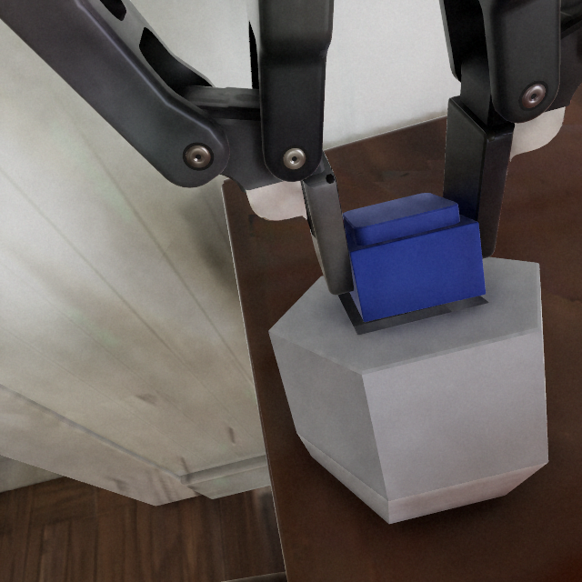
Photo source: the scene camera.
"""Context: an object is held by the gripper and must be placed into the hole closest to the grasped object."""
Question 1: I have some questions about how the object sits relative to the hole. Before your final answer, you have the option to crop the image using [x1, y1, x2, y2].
[250, 130, 570, 450]
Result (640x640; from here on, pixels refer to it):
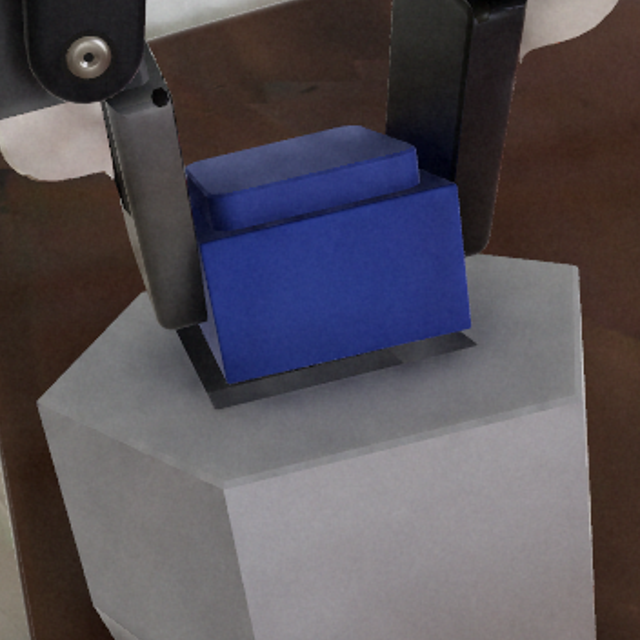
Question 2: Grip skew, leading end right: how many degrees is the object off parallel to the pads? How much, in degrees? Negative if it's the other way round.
-1
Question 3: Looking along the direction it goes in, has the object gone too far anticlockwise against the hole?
No
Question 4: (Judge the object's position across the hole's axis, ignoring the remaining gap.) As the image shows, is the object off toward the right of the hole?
Yes
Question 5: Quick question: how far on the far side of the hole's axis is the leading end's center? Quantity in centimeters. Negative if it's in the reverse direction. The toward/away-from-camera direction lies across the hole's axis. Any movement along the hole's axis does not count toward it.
-0.1
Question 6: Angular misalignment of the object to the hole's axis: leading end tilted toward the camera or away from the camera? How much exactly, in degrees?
Toward, 2°
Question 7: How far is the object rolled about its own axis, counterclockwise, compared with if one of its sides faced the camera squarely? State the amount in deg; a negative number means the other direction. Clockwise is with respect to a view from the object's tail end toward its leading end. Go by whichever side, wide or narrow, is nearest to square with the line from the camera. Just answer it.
12
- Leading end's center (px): (315, 318)
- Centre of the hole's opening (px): (305, 331)
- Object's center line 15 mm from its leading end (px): (299, 218)
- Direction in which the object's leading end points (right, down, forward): [0.23, 0.92, 0.31]
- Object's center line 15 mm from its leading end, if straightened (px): (299, 219)
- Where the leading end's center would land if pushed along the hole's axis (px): (317, 330)
